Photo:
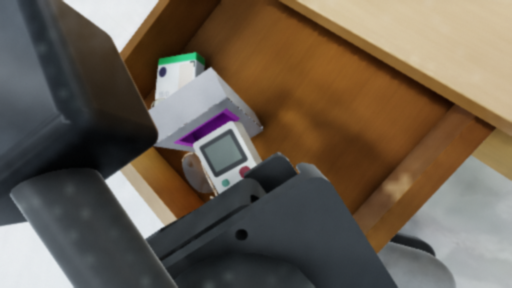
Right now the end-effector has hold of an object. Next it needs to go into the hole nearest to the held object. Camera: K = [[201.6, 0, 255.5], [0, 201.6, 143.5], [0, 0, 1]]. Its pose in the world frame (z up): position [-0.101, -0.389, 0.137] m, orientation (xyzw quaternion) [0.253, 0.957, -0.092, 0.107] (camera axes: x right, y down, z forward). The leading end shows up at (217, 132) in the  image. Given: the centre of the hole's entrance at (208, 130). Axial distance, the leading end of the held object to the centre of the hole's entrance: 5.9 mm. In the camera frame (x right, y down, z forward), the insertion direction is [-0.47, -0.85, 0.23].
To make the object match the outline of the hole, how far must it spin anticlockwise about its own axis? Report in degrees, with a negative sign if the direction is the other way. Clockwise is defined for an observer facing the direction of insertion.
-3

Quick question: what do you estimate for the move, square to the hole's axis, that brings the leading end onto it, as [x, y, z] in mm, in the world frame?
[6.0, 0.0, -0.5]

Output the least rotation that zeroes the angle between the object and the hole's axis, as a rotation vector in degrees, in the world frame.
[11, 0, 2]

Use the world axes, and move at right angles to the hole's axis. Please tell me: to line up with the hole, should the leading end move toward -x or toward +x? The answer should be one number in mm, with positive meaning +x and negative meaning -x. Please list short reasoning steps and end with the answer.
Move to the right ≈ -5.5 mm, along [-0.95, 0.00, -0.32]
Move further from the camera ≈ 2.5 mm, along [0.32, 0.00, -0.95]
x: -5.5 × -0.95 + 2.5 × 0.32 = 6.0 mm
Answer: 6.0

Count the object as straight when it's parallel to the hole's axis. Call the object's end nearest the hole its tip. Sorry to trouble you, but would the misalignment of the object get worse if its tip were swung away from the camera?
No

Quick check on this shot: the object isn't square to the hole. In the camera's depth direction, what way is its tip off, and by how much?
Toward the camera, 11°

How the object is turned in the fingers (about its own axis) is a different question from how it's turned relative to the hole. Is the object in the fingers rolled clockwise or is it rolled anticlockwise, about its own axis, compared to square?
anticlockwise
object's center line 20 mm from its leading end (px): (228, 152)
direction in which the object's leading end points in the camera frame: [-0.48, -0.88, 0.03]
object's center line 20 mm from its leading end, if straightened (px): (227, 152)
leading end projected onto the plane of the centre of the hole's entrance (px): (214, 126)
